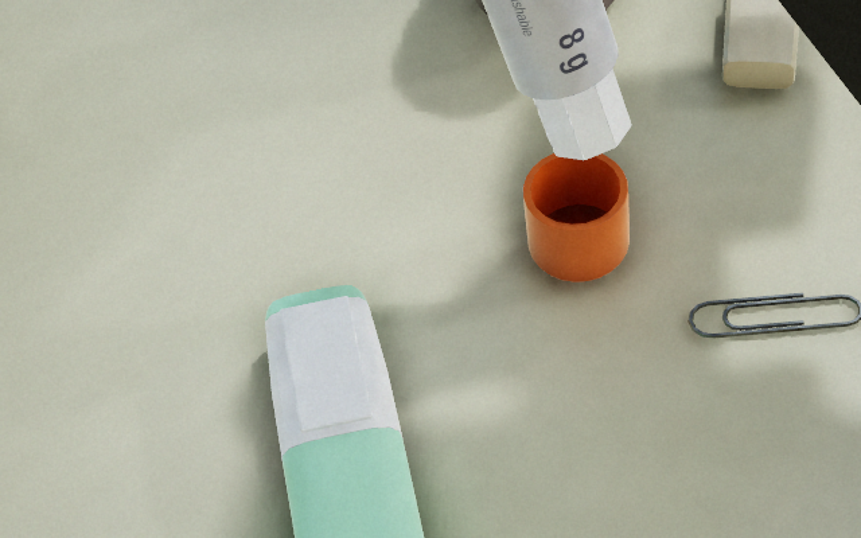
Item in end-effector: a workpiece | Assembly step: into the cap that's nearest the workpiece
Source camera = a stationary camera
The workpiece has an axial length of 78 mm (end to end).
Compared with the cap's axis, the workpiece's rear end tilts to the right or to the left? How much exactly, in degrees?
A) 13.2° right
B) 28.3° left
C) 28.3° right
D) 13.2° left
D
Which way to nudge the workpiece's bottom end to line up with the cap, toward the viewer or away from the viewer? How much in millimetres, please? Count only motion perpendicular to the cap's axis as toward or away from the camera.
2 mm away
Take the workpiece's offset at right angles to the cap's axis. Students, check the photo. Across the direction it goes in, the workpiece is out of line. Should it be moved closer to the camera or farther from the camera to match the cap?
Farther
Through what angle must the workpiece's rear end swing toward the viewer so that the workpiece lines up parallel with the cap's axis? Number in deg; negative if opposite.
11.2
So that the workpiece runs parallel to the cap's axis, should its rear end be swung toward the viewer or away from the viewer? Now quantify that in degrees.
11.2° toward
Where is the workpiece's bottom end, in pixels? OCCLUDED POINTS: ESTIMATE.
(589, 131)
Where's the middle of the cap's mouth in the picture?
(575, 188)
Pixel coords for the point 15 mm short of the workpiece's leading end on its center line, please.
(568, 71)
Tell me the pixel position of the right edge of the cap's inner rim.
(620, 185)
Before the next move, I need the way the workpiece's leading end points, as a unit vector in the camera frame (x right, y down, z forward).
[0.33, 0.70, 0.63]
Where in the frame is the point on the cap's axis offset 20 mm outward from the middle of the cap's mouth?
(571, 124)
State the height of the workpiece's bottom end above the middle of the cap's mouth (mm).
19
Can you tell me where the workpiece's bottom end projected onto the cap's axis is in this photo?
(571, 126)
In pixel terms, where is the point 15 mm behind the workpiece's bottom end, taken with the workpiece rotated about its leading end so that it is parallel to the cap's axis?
(586, 79)
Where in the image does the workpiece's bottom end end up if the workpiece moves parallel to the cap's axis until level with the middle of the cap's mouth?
(592, 194)
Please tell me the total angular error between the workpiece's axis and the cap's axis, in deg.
17.3
